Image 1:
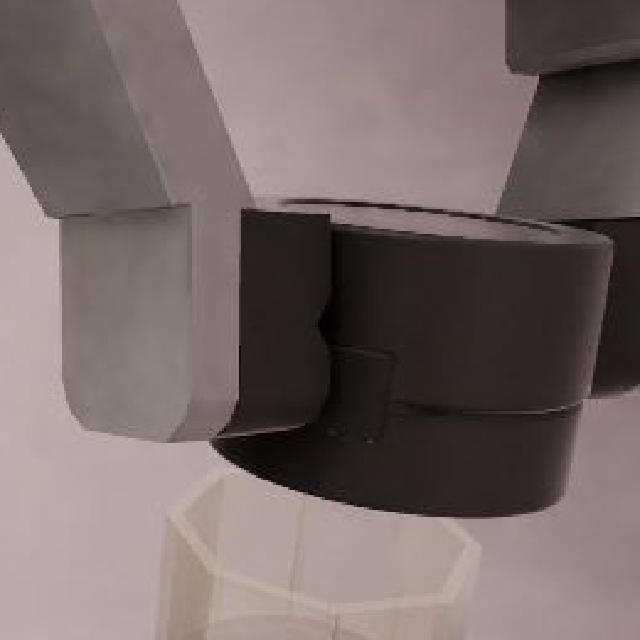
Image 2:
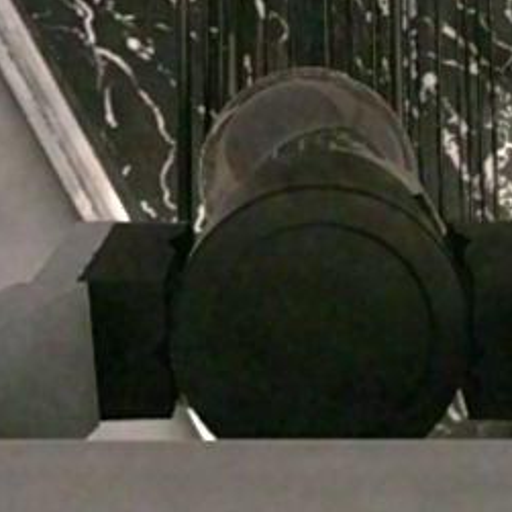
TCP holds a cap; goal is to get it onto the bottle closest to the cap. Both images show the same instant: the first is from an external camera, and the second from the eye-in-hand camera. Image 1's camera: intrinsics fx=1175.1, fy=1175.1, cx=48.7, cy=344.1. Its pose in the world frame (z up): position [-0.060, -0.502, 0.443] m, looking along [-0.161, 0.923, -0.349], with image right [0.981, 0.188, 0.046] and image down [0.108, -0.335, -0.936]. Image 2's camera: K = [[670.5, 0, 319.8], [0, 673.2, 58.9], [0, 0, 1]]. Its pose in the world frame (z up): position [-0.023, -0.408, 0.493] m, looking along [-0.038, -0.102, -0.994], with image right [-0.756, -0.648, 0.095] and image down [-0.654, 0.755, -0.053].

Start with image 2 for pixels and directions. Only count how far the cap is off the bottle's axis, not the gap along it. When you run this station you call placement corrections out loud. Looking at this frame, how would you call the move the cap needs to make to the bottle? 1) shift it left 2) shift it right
2
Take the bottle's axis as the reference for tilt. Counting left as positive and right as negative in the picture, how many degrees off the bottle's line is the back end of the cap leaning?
6°
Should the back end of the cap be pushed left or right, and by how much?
Right, 6°
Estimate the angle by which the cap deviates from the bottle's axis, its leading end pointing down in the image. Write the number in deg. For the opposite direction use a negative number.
-6
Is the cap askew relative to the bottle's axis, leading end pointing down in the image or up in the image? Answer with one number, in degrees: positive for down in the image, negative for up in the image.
-6
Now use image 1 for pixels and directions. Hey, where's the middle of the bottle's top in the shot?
[321, 528]
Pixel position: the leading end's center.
[379, 457]
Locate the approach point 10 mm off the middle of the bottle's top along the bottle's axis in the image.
[335, 432]
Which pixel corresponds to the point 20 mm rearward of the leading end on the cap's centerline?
[410, 249]
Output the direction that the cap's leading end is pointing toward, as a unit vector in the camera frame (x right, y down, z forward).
[-0.08, 0.97, 0.21]
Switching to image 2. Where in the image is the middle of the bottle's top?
[357, 251]
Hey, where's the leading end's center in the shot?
[320, 261]
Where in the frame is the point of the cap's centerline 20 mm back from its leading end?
[319, 323]
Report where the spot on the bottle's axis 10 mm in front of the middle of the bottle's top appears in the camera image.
[368, 267]
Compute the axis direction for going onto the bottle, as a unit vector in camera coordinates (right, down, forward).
[-0.10, 0.05, 0.99]
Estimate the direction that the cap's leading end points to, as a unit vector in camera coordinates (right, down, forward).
[0.01, -0.05, 1.00]
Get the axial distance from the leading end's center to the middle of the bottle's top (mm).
6.2 mm
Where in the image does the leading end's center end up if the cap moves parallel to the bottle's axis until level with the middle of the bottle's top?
[316, 251]
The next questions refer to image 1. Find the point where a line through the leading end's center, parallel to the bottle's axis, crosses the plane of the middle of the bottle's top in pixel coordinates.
[370, 515]
